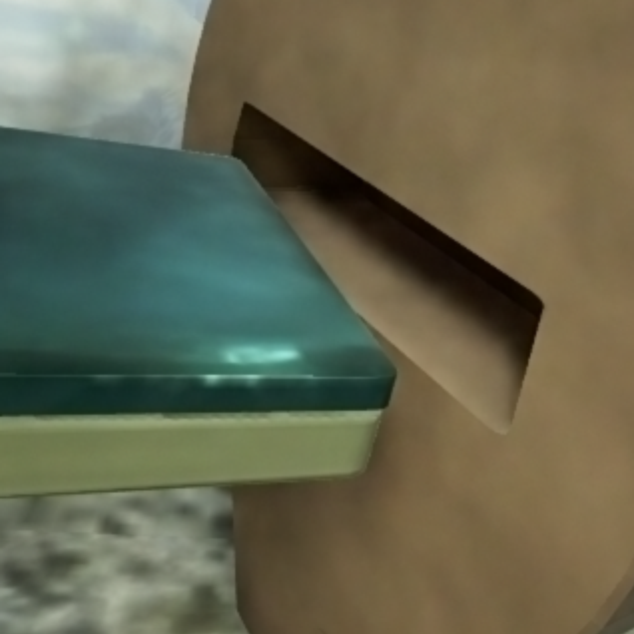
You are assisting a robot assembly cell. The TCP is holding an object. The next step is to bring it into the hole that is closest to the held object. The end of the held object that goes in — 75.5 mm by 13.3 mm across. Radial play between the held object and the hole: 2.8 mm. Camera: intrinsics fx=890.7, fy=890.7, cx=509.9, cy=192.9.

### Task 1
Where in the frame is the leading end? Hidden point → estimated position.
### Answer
(292, 280)

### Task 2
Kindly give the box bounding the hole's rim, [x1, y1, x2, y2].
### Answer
[227, 110, 543, 429]

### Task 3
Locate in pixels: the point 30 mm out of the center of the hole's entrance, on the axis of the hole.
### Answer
(140, 248)

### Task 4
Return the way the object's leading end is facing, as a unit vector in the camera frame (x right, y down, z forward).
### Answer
[0.83, 0.11, 0.54]

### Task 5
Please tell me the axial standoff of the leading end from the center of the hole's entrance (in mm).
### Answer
10 mm

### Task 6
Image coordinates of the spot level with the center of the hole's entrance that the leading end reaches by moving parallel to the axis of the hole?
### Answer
(353, 274)

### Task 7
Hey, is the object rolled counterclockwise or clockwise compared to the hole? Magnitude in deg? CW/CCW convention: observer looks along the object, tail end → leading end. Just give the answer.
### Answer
Counterclockwise, 1 degree

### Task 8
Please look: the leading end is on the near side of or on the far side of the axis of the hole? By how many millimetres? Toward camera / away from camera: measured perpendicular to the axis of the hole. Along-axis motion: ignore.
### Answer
Near side, 1 mm

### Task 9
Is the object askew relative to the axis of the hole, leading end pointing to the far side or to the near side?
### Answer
Near side

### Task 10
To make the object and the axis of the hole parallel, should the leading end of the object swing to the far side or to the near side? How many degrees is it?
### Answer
Far side, 9 degrees
